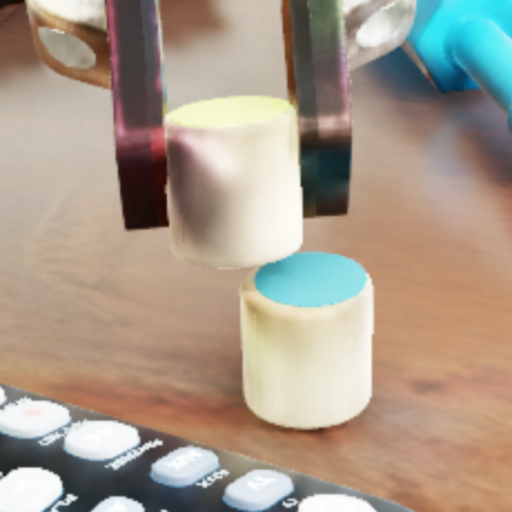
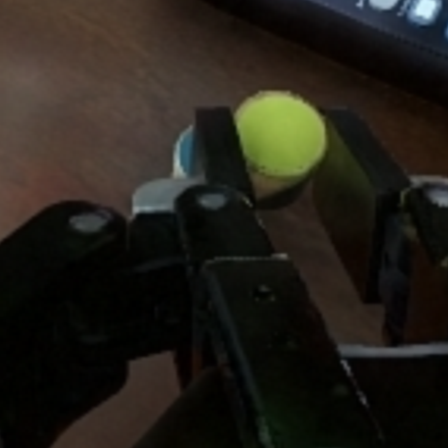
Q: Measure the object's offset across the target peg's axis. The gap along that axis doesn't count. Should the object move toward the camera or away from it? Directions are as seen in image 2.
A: away

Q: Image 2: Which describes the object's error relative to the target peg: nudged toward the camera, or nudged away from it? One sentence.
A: It's nudged toward the camera.

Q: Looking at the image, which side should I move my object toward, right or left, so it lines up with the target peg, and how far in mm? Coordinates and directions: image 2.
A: Left, 10.4 mm

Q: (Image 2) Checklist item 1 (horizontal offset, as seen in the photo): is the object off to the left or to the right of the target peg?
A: Right

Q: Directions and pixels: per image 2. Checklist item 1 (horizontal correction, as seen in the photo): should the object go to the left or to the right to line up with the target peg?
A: Left

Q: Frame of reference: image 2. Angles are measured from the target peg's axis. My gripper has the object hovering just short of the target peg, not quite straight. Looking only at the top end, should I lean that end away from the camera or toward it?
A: Away from the camera.

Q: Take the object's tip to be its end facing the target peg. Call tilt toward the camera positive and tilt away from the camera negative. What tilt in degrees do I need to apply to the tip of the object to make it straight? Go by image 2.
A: +8°

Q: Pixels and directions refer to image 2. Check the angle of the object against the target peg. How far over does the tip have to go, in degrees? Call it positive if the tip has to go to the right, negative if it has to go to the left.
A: +3°

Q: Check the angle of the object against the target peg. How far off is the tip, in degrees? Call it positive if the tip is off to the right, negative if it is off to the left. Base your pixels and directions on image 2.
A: -3°

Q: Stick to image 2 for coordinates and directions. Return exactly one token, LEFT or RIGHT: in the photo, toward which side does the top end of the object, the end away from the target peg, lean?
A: RIGHT
